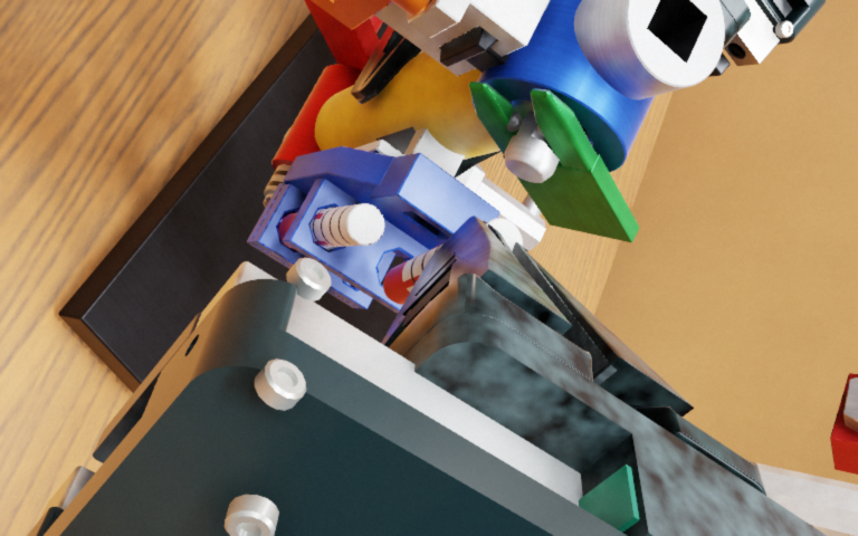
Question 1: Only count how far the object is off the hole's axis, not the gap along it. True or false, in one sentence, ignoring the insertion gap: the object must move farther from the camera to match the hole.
True, it must move farther from the camera.

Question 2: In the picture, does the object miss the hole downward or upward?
It misses downward in the picture.

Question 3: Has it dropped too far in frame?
Yes

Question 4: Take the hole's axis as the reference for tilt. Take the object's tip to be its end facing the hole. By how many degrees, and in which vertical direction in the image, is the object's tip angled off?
13° down
